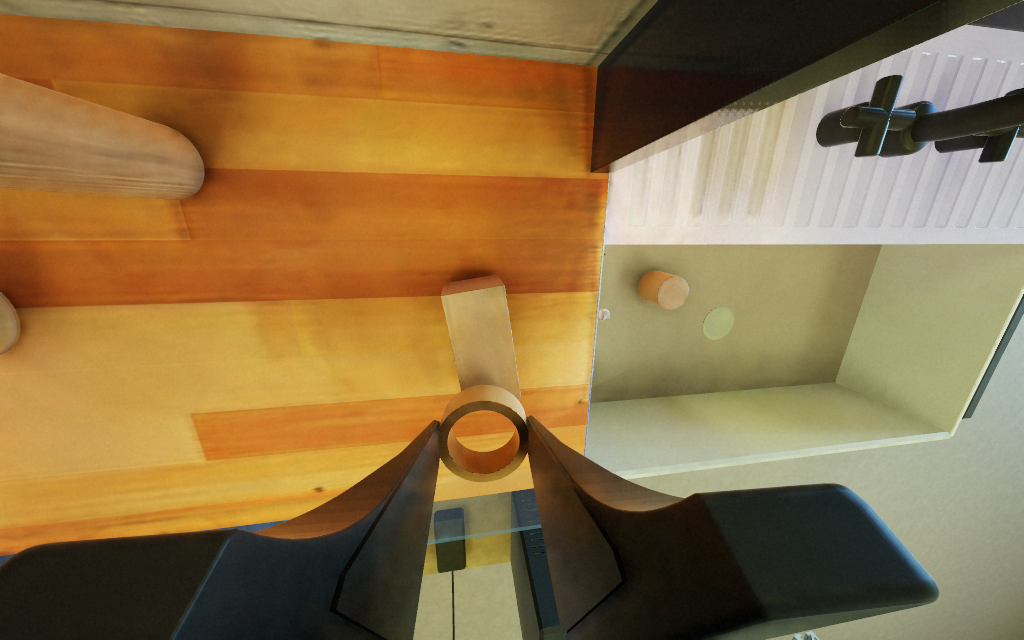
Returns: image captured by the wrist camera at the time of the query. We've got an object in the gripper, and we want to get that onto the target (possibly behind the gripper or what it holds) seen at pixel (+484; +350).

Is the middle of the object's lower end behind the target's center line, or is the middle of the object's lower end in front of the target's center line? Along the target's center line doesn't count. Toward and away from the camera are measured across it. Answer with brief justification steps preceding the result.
Leading end at (484, 423), target at (484, 350)
Gap along the axis ≈ 11.7 mm
Pushed straight on, it lands at (482, 409)
Its miss has a component of 57.4 px away from the viewer
Scale that way ≈ 1.82 px/mm
Offset = 57.4 / 1.82 = 31.5 mm
=> Behind

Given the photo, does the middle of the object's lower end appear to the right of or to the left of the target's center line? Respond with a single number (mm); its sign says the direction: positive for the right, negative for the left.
-5.3

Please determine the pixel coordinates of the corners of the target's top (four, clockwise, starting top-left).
(440, 295), (505, 284), (521, 398), (465, 410)

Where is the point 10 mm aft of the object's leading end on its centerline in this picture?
(483, 435)

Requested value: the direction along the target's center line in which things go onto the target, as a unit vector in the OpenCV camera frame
[-0.16, -0.30, 0.94]

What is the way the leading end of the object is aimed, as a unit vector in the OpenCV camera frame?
[-0.07, -0.24, 0.97]

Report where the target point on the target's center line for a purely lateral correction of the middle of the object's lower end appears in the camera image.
(486, 361)
